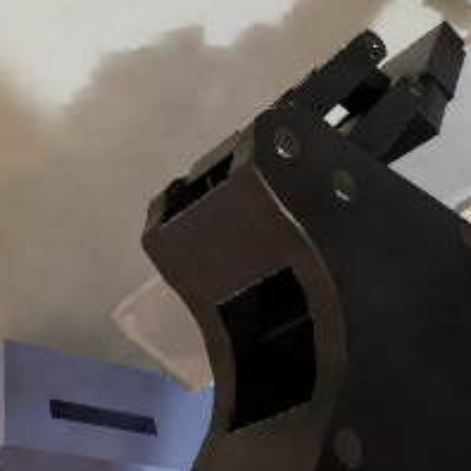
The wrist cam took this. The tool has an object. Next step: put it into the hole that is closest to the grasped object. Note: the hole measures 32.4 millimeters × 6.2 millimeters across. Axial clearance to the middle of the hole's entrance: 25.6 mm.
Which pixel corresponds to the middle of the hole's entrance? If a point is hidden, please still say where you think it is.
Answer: [105, 417]
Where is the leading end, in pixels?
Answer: [152, 353]
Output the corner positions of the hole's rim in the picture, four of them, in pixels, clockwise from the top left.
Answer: [49, 398], [154, 418], [157, 436], [50, 417]
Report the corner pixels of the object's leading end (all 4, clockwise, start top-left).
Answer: [113, 309], [196, 382], [191, 396], [106, 322]
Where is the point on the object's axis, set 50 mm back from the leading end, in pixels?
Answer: [285, 258]
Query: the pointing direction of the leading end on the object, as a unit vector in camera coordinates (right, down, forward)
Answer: [-0.70, 0.58, 0.41]
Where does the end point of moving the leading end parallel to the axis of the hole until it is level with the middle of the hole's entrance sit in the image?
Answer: [106, 418]
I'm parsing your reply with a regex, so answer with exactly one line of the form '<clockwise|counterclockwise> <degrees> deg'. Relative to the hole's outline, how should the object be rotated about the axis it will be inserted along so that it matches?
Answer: counterclockwise 24.5 deg
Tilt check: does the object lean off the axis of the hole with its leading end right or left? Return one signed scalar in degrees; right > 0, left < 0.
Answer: -14.9
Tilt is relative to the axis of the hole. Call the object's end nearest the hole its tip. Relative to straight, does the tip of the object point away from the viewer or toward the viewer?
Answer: away
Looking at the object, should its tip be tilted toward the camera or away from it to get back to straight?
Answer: toward
